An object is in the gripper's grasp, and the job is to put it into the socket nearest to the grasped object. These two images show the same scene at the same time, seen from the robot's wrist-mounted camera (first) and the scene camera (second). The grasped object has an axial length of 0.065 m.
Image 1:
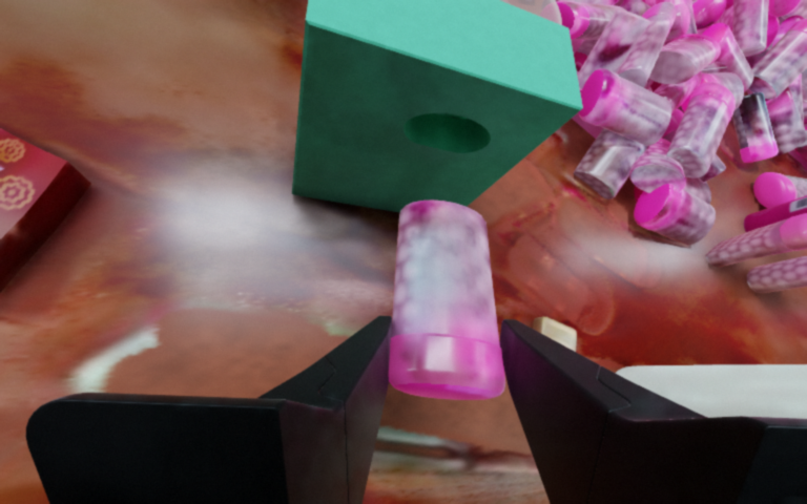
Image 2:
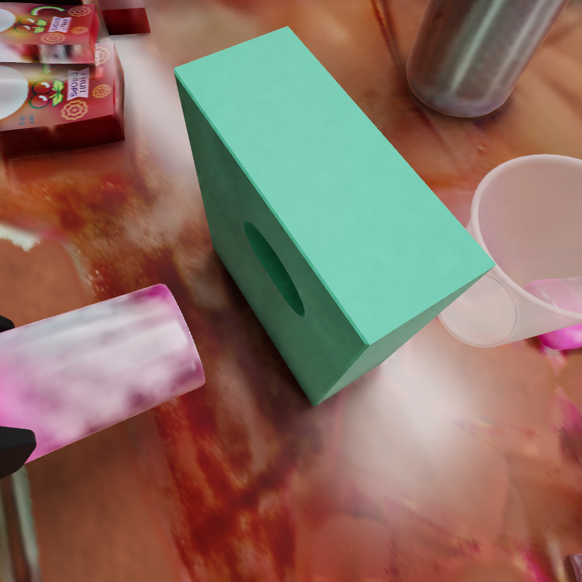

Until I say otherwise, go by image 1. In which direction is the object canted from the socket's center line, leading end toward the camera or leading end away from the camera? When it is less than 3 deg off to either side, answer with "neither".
Away
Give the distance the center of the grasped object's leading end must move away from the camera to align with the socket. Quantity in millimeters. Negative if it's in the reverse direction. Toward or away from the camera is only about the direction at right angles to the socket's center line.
-7.8
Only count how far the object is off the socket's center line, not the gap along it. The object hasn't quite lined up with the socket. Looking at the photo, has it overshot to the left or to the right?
It has overshot to the left.
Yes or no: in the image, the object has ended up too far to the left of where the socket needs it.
Yes
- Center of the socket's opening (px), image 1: (448, 133)
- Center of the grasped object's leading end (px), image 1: (445, 217)
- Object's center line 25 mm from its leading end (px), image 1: (446, 274)
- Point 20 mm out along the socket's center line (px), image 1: (449, 177)
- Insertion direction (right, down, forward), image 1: [0.02, -0.95, 0.32]
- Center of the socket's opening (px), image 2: (273, 266)
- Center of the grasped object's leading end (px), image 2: (184, 330)
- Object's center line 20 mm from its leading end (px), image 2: (117, 355)
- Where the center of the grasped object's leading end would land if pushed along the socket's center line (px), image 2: (275, 280)
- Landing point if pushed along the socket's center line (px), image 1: (443, 145)
